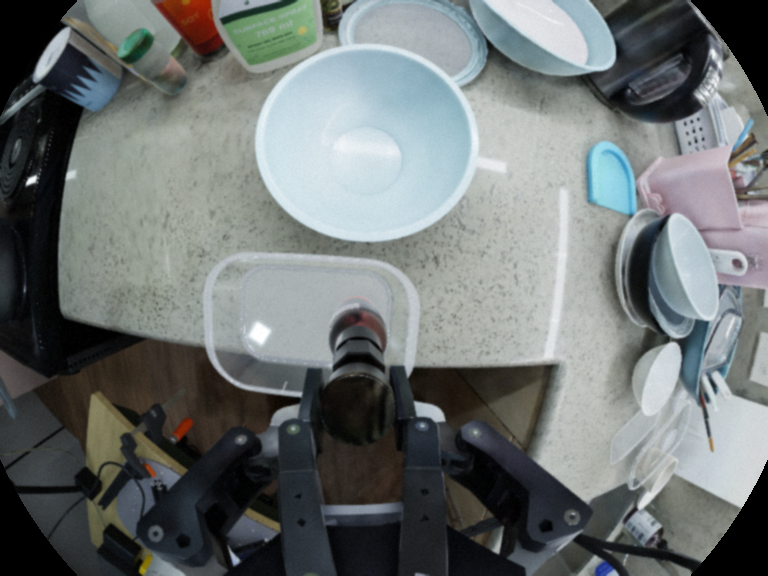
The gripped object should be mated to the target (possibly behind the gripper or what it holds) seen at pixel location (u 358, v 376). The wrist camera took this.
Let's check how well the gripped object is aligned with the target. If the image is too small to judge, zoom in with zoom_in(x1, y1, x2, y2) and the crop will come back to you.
zoom_in(290, 300, 420, 430)
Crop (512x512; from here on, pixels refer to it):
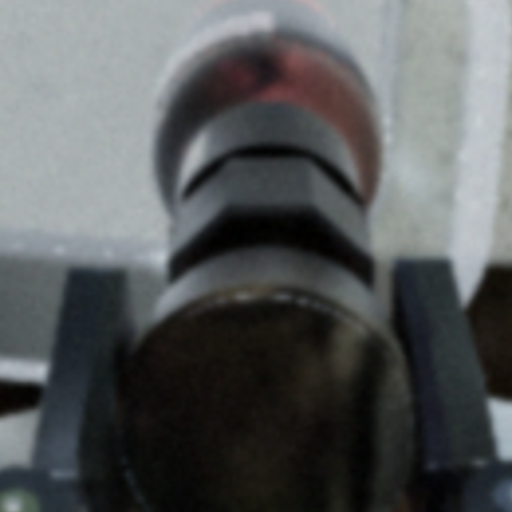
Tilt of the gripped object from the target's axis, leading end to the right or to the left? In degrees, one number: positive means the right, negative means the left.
1
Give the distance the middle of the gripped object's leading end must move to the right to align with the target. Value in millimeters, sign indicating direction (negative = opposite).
0.5
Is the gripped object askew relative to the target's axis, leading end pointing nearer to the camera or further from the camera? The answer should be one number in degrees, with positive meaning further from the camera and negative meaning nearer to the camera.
11
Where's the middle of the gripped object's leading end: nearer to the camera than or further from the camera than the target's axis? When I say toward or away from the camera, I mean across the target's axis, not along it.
Further
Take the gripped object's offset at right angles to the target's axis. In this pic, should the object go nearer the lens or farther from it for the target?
Nearer
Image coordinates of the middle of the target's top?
(271, 301)
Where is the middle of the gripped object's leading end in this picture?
(268, 375)
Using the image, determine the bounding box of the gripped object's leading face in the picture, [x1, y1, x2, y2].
[137, 246, 400, 497]
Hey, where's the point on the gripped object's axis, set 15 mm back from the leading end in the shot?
(267, 410)
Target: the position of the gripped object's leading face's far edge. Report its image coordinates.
(270, 498)
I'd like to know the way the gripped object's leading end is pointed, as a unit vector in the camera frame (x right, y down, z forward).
[-0.07, 0.09, 0.99]
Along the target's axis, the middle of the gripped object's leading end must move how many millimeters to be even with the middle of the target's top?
6.8 mm
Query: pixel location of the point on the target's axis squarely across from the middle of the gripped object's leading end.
(271, 323)
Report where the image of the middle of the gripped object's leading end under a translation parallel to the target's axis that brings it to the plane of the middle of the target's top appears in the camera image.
(268, 352)
